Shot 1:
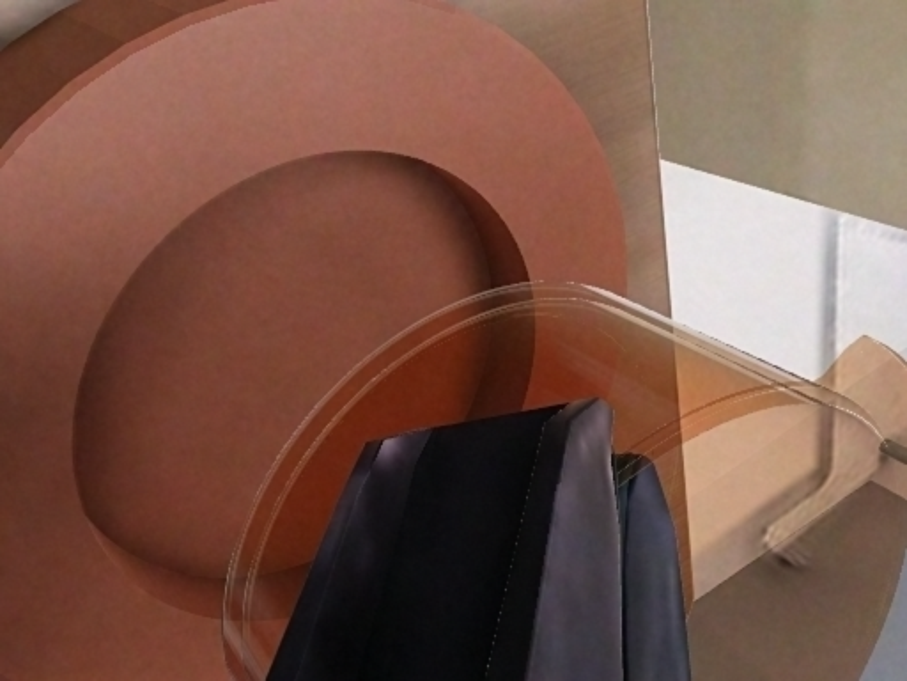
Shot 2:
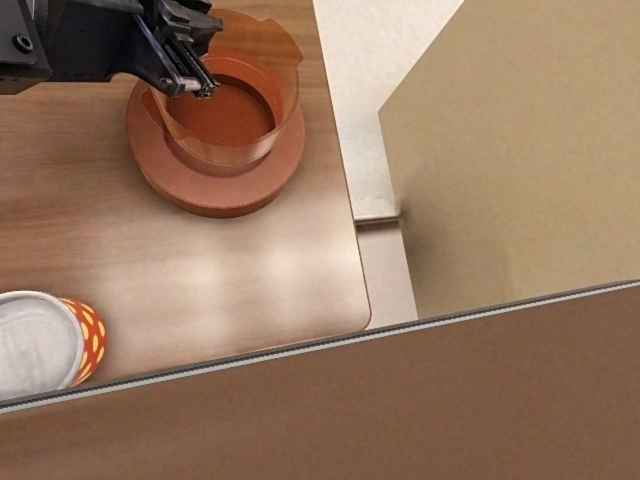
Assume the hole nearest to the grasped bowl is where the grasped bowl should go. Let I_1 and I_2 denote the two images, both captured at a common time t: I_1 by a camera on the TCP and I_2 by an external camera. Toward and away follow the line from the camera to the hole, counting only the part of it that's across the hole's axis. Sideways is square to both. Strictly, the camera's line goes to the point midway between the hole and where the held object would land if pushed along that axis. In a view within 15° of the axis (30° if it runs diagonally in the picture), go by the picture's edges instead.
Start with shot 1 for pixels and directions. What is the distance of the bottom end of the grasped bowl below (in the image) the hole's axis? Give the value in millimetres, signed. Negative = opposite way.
0.5
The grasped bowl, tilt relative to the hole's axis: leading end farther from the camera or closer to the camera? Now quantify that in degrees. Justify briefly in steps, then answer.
Leading end at (477, 534)
10 mm back along its center line: (519, 573)
If it were straight, that would be at (519, 571)
The difference has a component of 0.7 px farther from the camera
At about 4.47 px/mm, that's 0.7 / 4.47 = 0.2 mm
Its rear end leans asin(0.2 / 10) = 1° that way, so its leading end points closer to the camera
Final answer: 1 degree closer
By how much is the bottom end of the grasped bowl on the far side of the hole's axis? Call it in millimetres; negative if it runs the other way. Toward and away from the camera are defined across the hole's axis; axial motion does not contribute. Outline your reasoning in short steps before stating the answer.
Shot 1: leading end at (477, 534), hole at (334, 402)
Shot 2: leading end at (225, 109), hole at (220, 124)
Let g be the gap along the axis, d the offset away from shot 1's camera, and s the offset downward in shot 1
s ≈ 0.5 mm
In shot 1 it looks 27.9 mm out along the axis: 0.63 g + 0.78 d = 27.9
In shot 2 it looks 9.6 mm out along the axis: 0.45 g - 0.76 d - 0.47 s = 9.6
Solving: g = 34.8 mm, d = 7.7 mm
Final answer: 7.7
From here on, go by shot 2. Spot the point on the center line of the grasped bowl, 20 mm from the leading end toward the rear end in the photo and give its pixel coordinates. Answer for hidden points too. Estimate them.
(226, 94)
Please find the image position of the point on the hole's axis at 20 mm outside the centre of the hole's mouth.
(220, 111)
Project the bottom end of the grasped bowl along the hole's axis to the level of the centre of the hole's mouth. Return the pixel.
(225, 133)
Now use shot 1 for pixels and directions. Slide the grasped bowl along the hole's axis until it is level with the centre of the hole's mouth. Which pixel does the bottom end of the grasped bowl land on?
(359, 427)
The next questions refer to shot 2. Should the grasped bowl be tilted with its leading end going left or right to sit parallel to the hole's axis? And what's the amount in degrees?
0 degrees
